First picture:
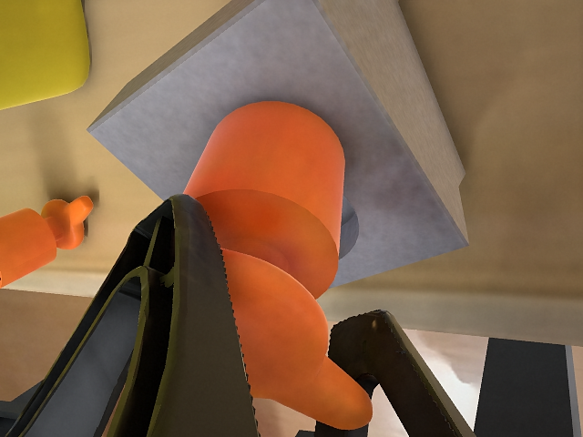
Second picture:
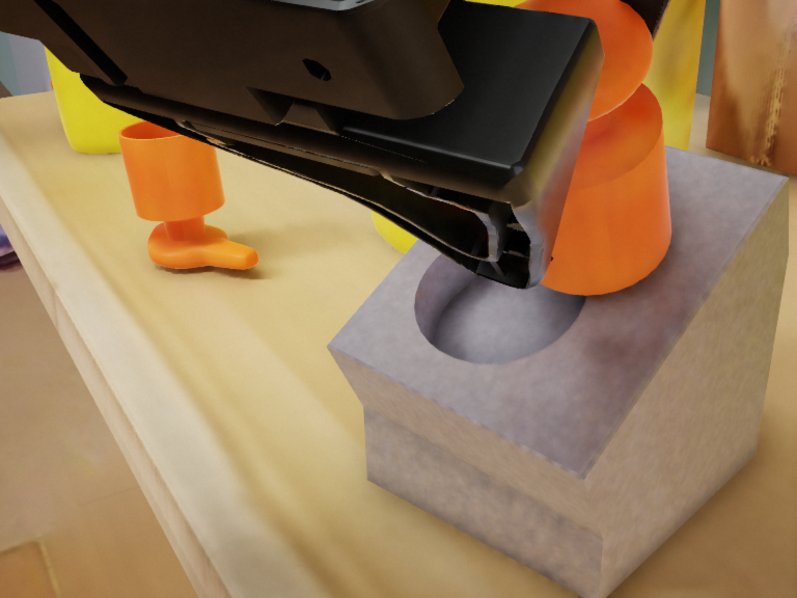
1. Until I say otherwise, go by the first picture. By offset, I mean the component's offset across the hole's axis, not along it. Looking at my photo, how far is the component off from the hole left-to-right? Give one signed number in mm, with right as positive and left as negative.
-8 mm
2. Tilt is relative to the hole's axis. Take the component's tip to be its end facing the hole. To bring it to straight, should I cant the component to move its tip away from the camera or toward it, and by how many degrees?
Tip toward the camera, 4.4°
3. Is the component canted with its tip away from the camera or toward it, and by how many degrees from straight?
Tip away from the camera, 4.4°
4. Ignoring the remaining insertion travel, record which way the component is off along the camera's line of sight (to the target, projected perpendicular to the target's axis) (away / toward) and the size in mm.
Toward, 21 mm
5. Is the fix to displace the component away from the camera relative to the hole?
Yes
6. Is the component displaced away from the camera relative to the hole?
No
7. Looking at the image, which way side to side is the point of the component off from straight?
Left
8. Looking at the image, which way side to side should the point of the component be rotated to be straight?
Right
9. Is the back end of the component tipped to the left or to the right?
right
